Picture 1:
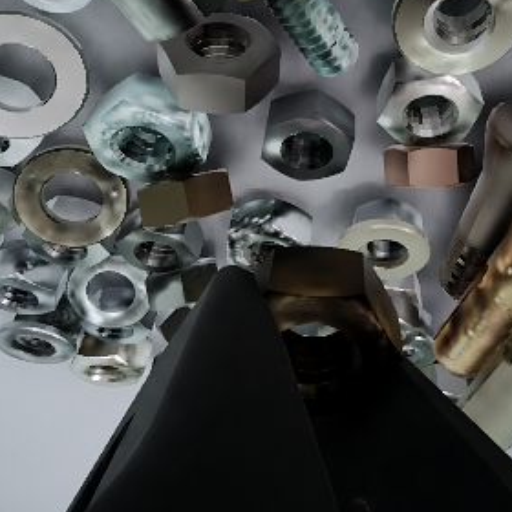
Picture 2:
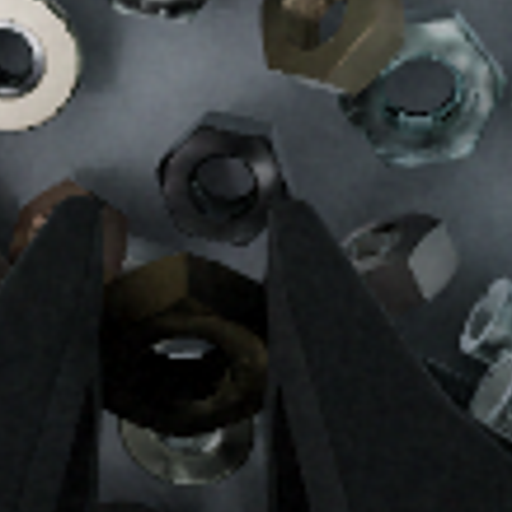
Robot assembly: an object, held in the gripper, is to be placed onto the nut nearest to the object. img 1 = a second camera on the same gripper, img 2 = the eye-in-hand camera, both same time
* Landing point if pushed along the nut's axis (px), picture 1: (324, 138)
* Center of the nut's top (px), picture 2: (223, 188)
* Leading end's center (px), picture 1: (315, 303)
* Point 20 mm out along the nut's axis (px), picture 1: (294, 278)
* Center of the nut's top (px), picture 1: (306, 151)
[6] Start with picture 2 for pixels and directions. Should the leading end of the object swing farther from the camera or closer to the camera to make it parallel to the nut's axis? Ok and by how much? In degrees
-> Farther, 13.0°
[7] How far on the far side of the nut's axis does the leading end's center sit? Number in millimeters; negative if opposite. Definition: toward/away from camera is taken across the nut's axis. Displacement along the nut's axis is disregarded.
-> +3.7
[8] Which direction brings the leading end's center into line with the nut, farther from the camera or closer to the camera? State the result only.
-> Closer
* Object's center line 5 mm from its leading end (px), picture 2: (183, 359)
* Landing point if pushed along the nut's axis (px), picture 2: (214, 219)
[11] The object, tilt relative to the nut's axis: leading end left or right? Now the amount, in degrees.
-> Left, 11.9°
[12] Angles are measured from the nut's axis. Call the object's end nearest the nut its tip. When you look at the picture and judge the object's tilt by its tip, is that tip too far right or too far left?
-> The tip is too far left.
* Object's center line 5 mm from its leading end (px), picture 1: (313, 342)
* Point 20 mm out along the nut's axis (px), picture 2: (199, 264)
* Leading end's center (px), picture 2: (183, 320)
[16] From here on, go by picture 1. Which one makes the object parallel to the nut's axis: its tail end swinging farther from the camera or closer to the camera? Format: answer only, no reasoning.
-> Farther
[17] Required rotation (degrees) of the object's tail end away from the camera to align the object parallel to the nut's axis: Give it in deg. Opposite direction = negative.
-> +17.5
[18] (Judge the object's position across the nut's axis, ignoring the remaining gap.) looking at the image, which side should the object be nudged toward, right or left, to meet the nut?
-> left
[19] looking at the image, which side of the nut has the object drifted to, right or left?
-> right
